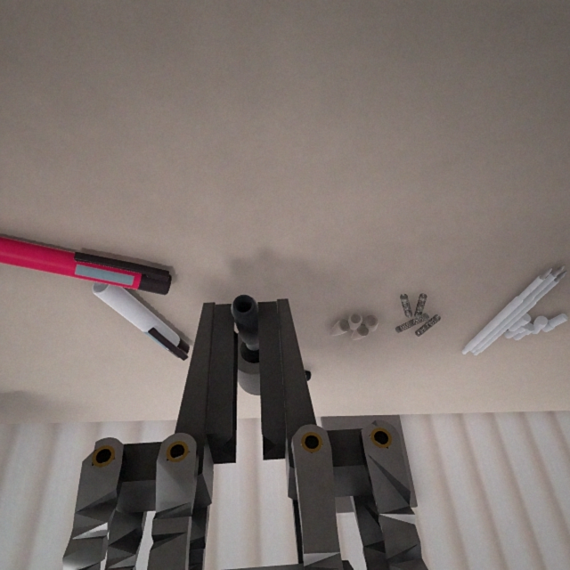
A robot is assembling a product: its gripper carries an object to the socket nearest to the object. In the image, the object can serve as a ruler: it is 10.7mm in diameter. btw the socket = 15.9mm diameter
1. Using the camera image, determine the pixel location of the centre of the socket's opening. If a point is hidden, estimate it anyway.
[254, 349]

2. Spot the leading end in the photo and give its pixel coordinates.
[254, 342]

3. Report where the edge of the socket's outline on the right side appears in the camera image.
[269, 345]

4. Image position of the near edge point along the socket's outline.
[257, 362]

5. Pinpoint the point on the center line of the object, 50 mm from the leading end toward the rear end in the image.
[243, 305]

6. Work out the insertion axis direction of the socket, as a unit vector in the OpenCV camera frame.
[0.03, 0.55, 0.84]

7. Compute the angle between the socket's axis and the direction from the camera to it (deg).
25 degrees

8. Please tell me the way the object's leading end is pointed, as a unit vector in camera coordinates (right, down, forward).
[0.01, 0.41, 0.91]

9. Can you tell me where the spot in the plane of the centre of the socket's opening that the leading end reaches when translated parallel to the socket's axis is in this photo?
[258, 360]

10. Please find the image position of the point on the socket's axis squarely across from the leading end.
[250, 330]

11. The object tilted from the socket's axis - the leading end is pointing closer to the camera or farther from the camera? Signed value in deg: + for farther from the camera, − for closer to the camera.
9

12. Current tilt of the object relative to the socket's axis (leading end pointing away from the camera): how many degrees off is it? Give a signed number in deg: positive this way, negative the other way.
9

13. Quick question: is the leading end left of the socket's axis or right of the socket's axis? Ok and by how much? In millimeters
Right, 1 mm

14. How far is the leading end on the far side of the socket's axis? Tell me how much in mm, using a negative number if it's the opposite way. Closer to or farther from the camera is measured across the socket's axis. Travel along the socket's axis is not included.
-7
